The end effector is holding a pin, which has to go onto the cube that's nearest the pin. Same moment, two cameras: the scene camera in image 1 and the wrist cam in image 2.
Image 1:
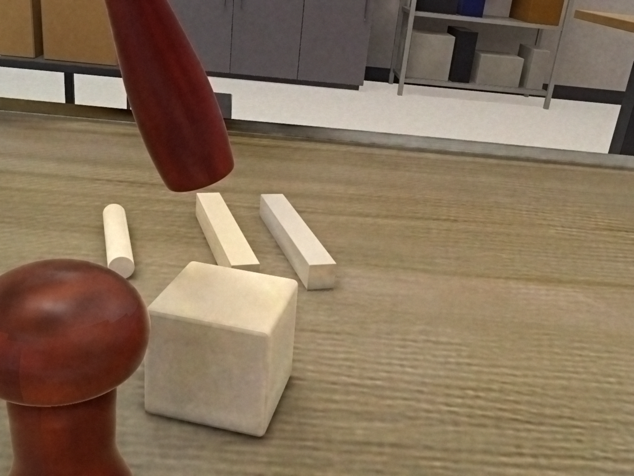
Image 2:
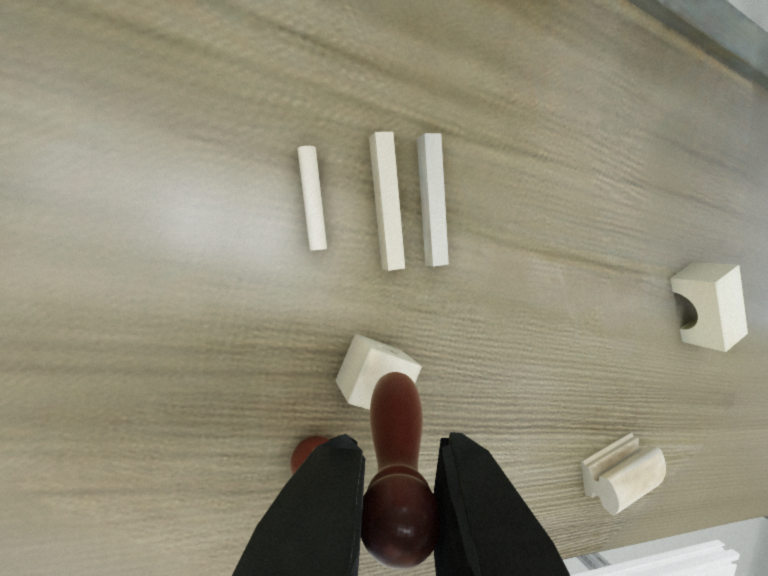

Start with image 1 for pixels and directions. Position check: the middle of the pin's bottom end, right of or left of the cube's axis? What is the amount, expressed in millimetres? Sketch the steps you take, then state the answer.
Leading end at [201, 176], cube at [226, 292]
Gap along the axis ≈ 26.2 mm
Pushed straight on, it lands at [197, 275]
Its miss has a component of 29.5 px left
Scale that way ≈ 4.1 px/mm
Offset = 29.5 / 4.1 = 7.2 mm
=> left, 7.2 mm
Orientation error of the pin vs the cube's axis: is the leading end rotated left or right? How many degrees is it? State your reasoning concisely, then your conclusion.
Leading end at [201, 176]
30 mm back along its center line: [154, 53]
If it were straight, that would be at [206, 46]
The difference has a component of 51.1 px left
At about 4.69 px/mm, that's 51.1 / 4.69 = 10.9 mm
Its rear end leans asin(10.9 / 30) = 21° that way, so its leading end points right
=> right, 21°
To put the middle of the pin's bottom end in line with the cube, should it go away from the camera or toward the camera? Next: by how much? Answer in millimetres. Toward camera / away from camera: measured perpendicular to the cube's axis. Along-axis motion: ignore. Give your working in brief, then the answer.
Image 1: leading end at [201, 176], cube at [226, 292]
Image 2: leading end at [395, 391], cube at [386, 384]
Let g be the gap along the axis, d the offset away from image 1's camera, and s the offset to the right in image 1
s ≈ -7.2 mm
In image 1 it looks 26.9 mm out along the axis: 0.88 g + 0.47 d + 0.01 s = 26.9
In image 2 it looks 4.1 mm out along the axis: 0.51 g - 0.6 d + 0.61 s = 4.1
Solving: g = 26.3 mm, d = 8.2 mm
=> toward, 8.2 mm
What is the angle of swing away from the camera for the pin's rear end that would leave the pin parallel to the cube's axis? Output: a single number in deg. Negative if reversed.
3
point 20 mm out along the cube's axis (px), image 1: [230, 215]
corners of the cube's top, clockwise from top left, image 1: [190, 258], [299, 278], [269, 333], [143, 307]
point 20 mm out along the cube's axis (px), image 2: [403, 402]
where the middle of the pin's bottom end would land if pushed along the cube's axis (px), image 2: [374, 368]
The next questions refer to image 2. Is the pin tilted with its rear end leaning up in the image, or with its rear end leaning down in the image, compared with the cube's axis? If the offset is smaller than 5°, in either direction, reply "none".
none
